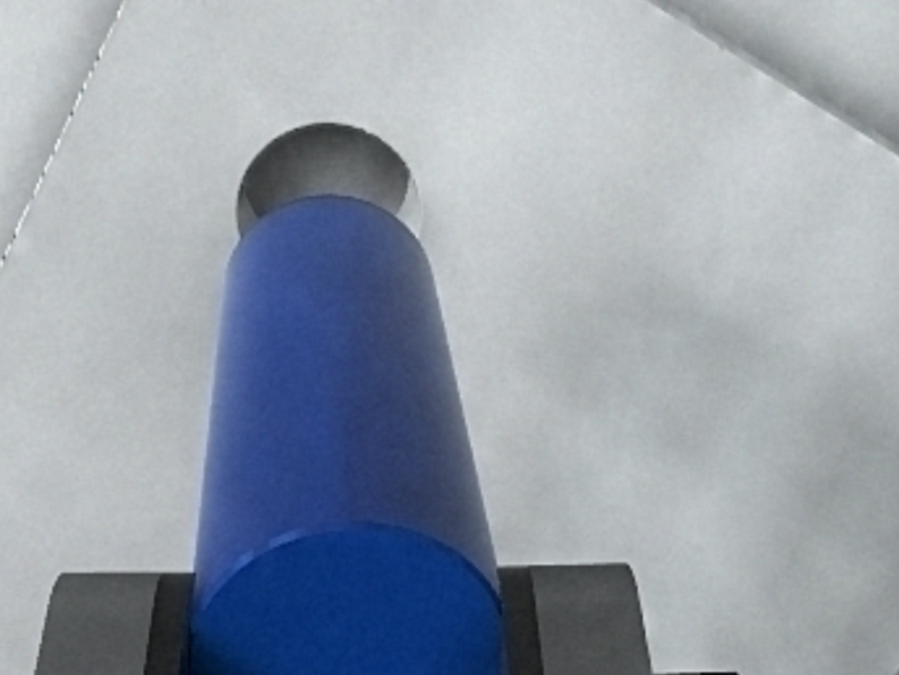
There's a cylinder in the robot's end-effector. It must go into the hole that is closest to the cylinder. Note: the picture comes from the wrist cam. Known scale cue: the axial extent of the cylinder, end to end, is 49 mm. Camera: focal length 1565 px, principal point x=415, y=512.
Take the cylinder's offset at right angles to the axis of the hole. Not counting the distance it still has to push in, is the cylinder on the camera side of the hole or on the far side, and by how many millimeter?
On the camera side, 3.2 mm.

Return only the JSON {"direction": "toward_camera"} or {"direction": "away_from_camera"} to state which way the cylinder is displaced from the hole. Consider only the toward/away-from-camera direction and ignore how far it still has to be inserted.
{"direction": "toward_camera"}

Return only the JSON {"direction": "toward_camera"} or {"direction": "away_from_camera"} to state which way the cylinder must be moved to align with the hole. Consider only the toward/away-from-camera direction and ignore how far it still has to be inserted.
{"direction": "away_from_camera"}
